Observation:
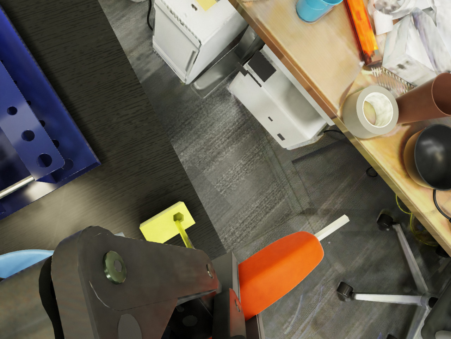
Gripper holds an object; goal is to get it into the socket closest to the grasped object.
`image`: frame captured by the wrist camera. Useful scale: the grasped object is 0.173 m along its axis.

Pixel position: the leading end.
[177, 222]
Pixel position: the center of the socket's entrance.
[178, 217]
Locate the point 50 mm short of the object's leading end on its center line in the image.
[187, 234]
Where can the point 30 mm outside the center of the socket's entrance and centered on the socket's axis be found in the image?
[181, 220]
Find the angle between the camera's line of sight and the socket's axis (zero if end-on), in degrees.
7 degrees
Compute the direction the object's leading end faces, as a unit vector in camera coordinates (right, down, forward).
[-0.31, -0.03, 0.95]
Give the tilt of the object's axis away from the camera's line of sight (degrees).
14 degrees
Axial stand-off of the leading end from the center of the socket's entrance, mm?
Hard to tell when looking along the axis: probably 0 to 20 mm. A side view would settle it.
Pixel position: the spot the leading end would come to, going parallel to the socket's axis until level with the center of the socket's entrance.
[177, 222]
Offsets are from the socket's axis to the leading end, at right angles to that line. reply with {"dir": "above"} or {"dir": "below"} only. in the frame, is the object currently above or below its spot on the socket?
{"dir": "below"}
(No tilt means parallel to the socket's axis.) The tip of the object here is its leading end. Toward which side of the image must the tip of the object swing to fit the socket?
Right
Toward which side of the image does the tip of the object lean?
Left
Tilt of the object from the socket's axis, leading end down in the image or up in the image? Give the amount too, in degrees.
Up, 6 degrees
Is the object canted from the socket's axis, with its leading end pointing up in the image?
Yes
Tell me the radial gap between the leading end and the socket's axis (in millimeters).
4.2 mm
